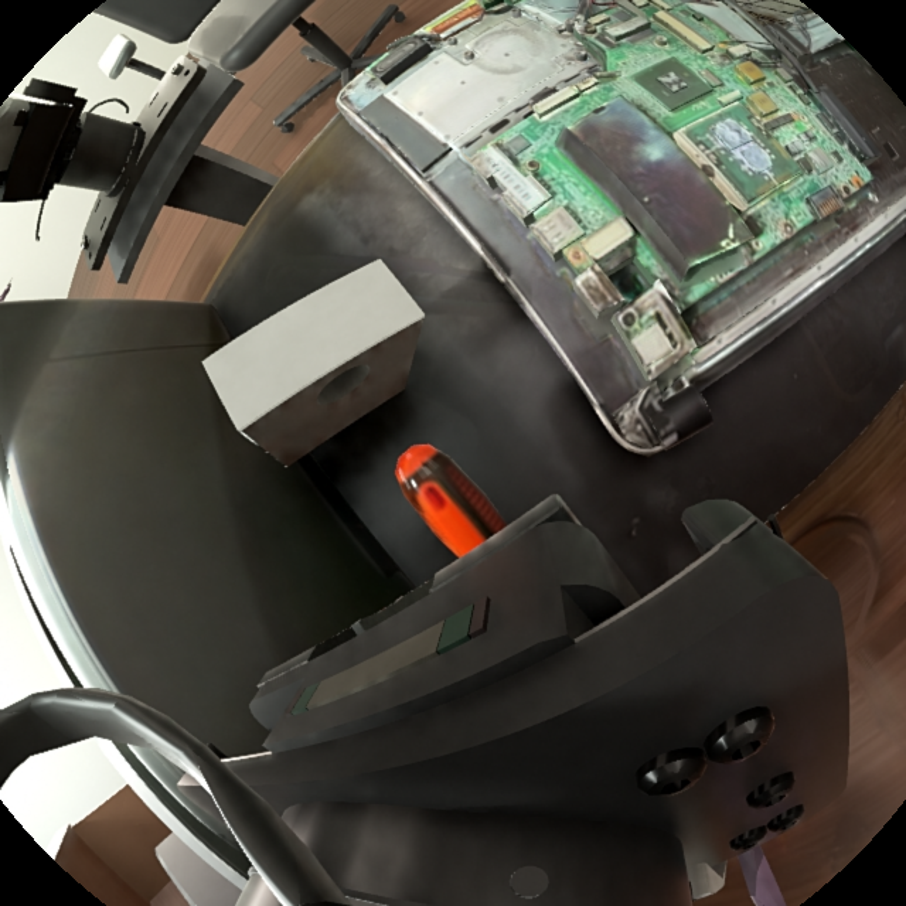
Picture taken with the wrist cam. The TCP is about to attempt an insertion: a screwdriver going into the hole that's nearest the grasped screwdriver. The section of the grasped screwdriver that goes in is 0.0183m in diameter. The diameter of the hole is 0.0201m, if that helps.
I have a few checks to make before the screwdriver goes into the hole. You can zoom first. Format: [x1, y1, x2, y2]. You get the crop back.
[240, 310, 560, 630]
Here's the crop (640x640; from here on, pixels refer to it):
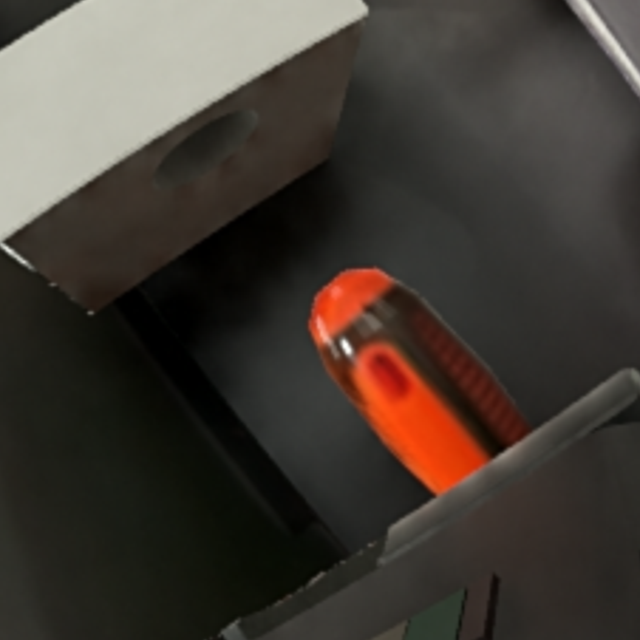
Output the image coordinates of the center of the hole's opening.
(205, 150)
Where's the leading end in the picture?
(330, 283)
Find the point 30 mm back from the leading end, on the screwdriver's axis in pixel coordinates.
(460, 432)
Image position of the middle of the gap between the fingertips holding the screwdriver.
(537, 492)
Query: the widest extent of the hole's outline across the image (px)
126 px
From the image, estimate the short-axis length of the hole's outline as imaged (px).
41 px
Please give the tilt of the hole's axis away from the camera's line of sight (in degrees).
71°
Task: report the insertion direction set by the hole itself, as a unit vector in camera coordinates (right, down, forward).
[-0.59, -0.81, 0.03]
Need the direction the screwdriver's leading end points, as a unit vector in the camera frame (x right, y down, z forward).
[-0.65, -0.76, -0.09]
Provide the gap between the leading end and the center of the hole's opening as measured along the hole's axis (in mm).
29.5 mm
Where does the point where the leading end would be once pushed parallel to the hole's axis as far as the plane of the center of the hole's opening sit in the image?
(221, 128)
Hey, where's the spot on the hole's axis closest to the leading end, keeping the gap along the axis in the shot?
(310, 301)
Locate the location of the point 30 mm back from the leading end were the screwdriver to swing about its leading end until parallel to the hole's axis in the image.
(449, 447)
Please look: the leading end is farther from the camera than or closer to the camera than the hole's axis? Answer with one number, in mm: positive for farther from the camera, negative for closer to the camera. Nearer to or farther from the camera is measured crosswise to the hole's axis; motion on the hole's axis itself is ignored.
-4.3
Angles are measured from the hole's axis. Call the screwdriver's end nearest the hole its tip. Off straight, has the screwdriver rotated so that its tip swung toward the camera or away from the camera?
Toward the camera
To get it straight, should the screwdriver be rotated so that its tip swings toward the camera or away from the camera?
Away from the camera
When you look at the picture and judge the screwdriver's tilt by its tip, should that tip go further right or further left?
The tip should go further right.
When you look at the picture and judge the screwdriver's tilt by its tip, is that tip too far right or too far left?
The tip is too far left.
